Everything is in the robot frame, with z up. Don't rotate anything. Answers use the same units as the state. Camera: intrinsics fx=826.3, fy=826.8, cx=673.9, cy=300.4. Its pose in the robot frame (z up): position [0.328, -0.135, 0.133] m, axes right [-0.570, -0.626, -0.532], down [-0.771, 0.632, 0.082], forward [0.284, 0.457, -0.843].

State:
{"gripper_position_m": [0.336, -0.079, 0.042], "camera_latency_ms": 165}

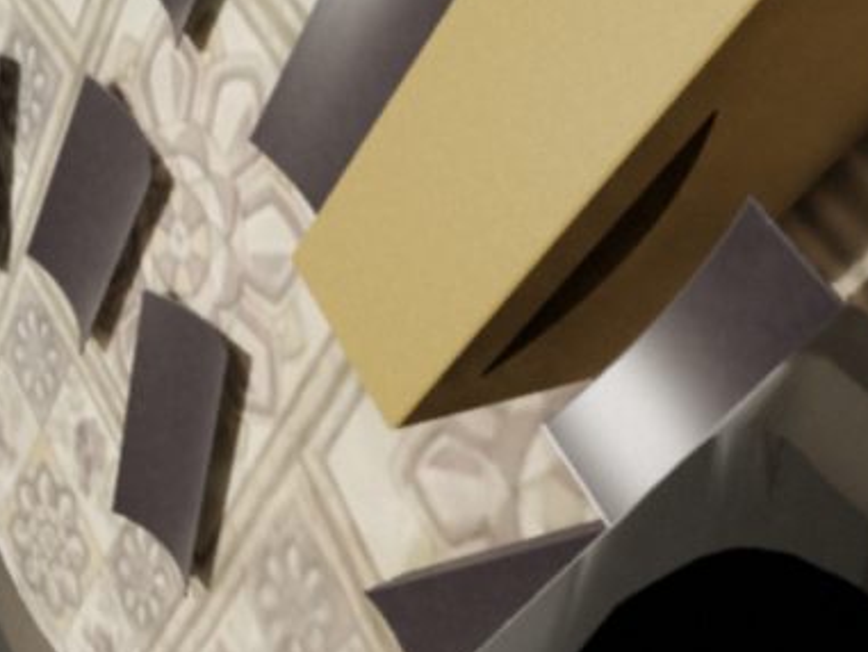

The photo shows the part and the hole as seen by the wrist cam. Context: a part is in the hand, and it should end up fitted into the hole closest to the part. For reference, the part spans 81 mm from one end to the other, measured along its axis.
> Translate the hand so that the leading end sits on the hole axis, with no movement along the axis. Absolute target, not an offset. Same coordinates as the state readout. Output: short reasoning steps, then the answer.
Now at [0.336, -0.079, 0.042]
Move by [0.000, -0.004, 0.005]
x: 0.336 + 0.000 = 0.336
y: -0.079 - 0.004 = -0.083
z: 0.042 + 0.005 = 0.047
Answer: [0.336, -0.083, 0.047]
